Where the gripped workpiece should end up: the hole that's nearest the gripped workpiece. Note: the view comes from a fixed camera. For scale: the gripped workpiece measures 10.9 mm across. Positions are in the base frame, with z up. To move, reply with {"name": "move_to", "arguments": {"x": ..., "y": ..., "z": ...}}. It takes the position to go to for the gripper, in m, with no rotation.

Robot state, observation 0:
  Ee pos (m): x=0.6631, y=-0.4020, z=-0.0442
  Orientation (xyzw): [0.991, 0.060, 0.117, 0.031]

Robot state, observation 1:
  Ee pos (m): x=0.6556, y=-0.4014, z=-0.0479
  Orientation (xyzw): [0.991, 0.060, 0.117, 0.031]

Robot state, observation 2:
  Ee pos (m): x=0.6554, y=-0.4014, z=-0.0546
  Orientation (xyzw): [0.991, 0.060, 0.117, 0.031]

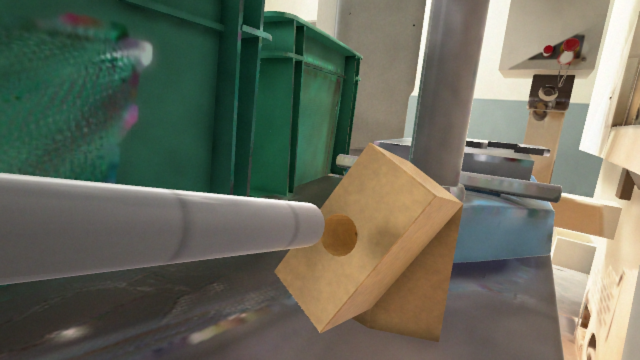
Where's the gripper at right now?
x=0.6554, y=-0.4014, z=-0.0546

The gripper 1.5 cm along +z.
{"name": "move_to", "arguments": {"x": 0.6554, "y": -0.4014, "z": -0.0396}}

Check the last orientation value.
[0.991, 0.060, 0.117, 0.031]

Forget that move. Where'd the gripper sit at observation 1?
x=0.6556, y=-0.4014, z=-0.0479
